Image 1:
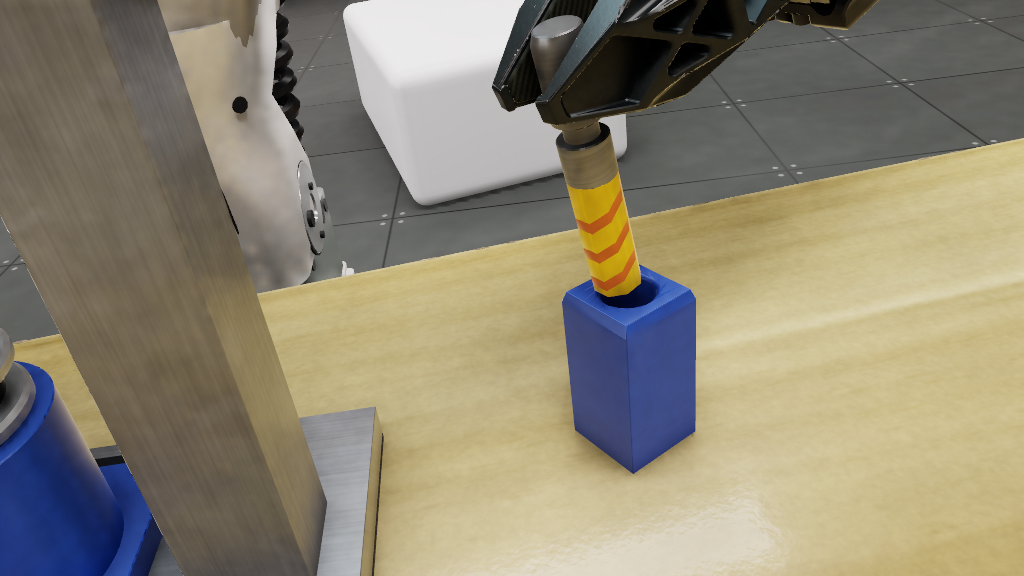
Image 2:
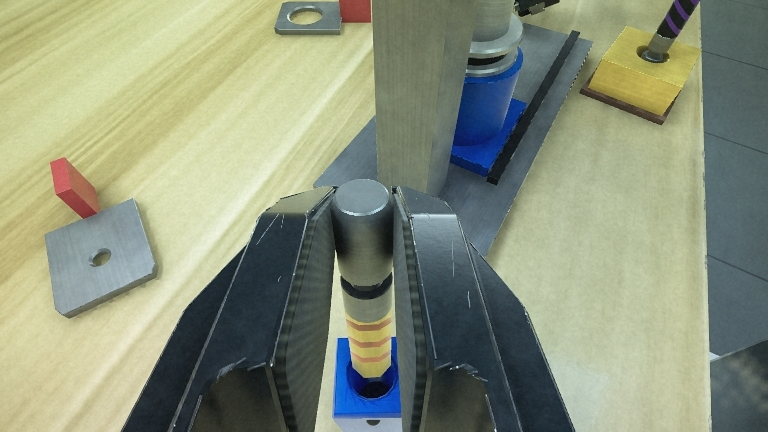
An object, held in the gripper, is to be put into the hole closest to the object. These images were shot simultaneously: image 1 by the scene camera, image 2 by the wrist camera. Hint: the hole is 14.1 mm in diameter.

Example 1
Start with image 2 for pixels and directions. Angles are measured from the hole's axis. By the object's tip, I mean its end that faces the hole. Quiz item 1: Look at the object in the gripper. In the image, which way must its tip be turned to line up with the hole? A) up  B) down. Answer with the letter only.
A

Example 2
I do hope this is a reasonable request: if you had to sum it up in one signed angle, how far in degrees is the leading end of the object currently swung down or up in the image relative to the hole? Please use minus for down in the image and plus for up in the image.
-10.4°

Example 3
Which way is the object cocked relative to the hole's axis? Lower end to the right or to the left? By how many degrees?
0.2° left

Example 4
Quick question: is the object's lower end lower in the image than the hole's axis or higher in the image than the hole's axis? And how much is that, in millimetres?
3.1 mm higher

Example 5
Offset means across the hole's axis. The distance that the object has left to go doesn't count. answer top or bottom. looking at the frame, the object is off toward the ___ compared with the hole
top

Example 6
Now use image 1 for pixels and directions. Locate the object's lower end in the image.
[617, 281]

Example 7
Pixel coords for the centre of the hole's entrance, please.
[627, 290]

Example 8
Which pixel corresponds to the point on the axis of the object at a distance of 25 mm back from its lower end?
[597, 197]

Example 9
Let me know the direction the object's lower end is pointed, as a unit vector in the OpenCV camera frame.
[0.26, 0.76, 0.60]

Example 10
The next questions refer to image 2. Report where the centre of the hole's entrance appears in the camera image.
[372, 373]

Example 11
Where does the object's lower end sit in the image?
[371, 359]

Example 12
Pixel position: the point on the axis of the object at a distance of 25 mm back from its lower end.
[368, 314]

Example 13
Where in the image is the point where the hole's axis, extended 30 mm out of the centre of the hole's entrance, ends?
[367, 342]

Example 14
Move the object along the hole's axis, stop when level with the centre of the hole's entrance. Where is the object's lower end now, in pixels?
[372, 362]

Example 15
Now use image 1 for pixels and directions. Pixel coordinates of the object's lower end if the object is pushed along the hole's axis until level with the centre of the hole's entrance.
[618, 295]
